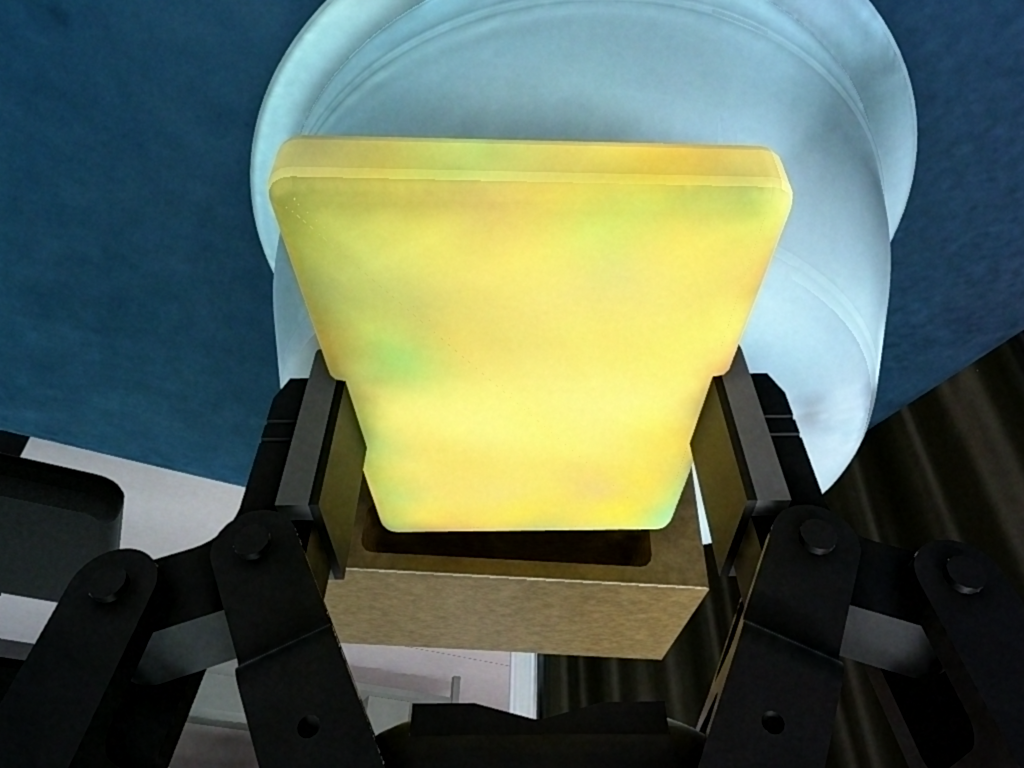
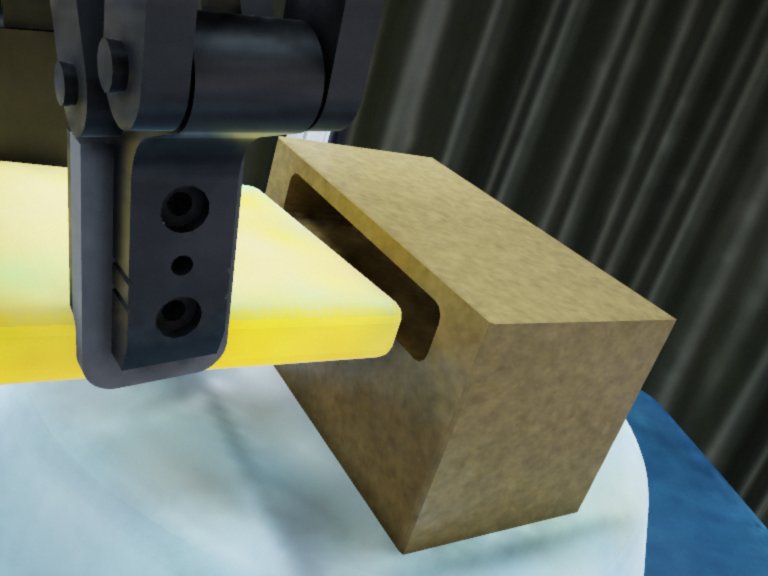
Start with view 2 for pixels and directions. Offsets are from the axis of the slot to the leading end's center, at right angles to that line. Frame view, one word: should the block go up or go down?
up
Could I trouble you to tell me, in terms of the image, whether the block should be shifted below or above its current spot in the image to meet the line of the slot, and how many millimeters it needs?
Above, 1.7 mm
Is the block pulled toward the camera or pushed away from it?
pushed
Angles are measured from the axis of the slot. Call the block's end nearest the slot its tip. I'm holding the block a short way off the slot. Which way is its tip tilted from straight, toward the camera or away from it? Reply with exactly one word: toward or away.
away
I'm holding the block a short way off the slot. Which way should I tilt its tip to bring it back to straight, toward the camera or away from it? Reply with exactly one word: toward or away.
toward
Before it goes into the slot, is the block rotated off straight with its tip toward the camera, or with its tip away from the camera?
It's rotated with its tip away from the camera.
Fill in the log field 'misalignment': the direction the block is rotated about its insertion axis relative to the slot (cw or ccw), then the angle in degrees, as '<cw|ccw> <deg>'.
ccw 2
